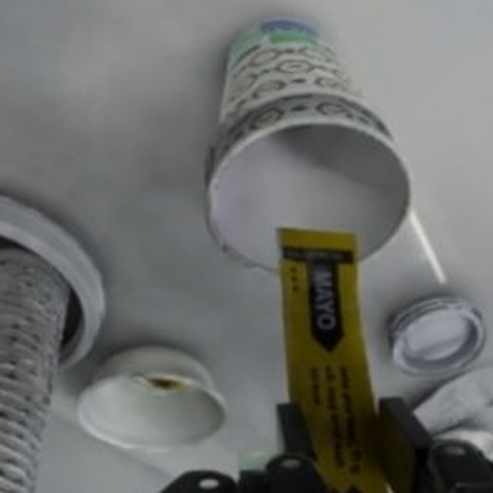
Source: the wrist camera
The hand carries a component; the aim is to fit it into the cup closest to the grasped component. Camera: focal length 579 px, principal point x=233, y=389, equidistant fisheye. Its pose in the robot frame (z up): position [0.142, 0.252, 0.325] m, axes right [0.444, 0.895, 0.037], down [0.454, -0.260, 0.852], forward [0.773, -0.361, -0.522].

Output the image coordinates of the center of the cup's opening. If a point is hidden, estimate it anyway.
x=310, y=207
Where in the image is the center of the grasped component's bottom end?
x=315, y=229
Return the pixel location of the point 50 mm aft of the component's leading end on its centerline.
x=331, y=352
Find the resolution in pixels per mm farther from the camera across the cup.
1.8
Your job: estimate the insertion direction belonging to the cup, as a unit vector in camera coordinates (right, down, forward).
[-0.04, -0.85, 0.52]
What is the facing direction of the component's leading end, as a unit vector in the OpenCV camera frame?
[-0.03, -0.92, 0.39]
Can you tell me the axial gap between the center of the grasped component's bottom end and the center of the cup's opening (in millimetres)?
32 mm
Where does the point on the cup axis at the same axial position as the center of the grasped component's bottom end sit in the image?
x=321, y=260
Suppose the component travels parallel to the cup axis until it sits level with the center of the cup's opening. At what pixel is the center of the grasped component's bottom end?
x=305, y=176
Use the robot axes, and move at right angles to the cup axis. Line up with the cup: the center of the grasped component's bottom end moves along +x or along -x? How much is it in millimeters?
+x, 16 mm
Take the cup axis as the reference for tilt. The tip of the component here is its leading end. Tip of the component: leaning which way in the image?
Right
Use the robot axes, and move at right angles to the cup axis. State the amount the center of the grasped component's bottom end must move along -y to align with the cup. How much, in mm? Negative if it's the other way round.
4
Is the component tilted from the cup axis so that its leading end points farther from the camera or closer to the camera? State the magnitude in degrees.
closer, 8 deg
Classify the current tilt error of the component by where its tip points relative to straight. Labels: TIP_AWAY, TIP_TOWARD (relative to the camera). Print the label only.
TIP_TOWARD
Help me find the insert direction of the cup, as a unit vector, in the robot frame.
[0.00, 0.00, -1.00]
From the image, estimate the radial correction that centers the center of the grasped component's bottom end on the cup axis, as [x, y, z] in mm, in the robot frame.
[16.3, -3.8, 0.0]
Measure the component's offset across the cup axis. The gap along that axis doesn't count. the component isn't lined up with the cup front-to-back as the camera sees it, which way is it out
forward, toward the camera
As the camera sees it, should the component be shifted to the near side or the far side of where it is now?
the far side
